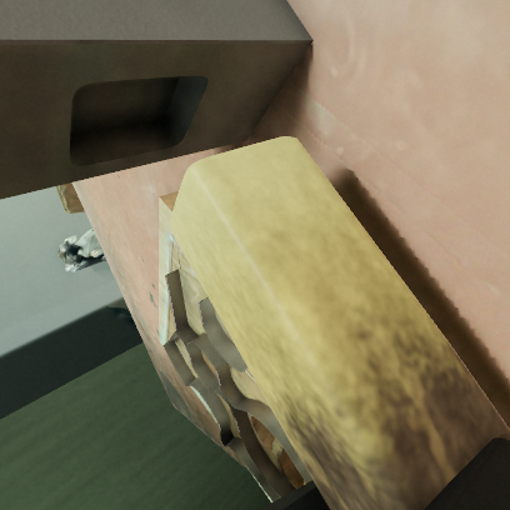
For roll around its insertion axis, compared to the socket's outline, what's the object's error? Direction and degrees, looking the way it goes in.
Counterclockwise 4°
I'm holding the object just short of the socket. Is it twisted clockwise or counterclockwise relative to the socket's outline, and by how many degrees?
Counterclockwise, 4 degrees.
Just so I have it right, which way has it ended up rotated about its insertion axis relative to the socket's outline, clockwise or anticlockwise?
Anticlockwise
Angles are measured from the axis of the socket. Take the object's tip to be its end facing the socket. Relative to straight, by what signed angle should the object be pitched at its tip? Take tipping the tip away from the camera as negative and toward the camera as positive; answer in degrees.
+3°
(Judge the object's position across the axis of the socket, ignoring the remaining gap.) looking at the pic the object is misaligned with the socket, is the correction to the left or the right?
to the left
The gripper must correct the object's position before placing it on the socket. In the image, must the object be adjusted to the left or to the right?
To the left
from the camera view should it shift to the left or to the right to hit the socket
to the left
